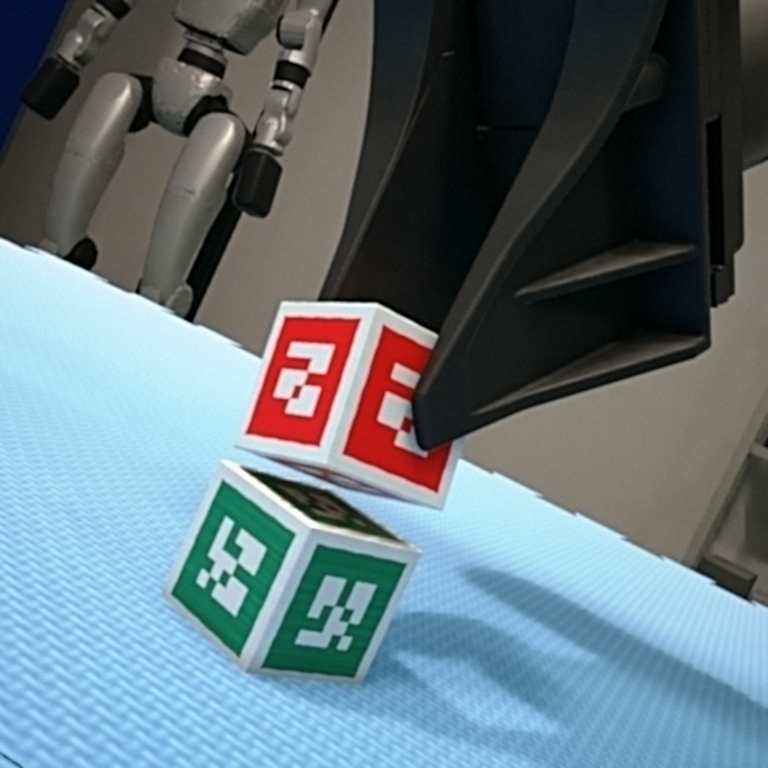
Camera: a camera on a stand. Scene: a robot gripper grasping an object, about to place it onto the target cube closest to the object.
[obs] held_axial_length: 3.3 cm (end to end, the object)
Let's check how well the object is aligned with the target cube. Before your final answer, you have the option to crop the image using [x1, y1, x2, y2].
[140, 140, 550, 550]
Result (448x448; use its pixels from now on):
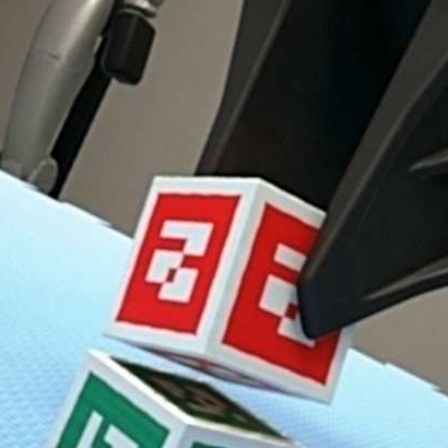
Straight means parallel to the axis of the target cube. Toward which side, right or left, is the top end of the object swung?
left
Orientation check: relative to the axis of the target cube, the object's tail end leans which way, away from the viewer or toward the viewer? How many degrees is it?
away, 14 degrees
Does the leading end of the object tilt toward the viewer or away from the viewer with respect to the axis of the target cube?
toward
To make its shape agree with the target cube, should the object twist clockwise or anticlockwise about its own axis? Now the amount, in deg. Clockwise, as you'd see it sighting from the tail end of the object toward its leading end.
anticlockwise, 7 degrees
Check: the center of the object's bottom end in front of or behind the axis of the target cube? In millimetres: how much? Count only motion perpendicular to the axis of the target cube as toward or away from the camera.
behind, 0.5 mm
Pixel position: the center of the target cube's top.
x=199, y=399
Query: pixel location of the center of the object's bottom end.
x=215, y=370
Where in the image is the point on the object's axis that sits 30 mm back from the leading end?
x=262, y=222
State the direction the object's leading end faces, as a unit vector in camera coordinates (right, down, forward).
[-0.30, 0.94, -0.17]
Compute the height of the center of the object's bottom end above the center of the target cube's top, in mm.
6.2 mm
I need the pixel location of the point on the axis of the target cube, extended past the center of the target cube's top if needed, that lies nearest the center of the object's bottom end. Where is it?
x=212, y=369
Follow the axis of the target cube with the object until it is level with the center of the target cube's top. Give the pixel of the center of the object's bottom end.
x=201, y=400
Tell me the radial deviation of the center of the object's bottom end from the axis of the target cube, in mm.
0.7 mm
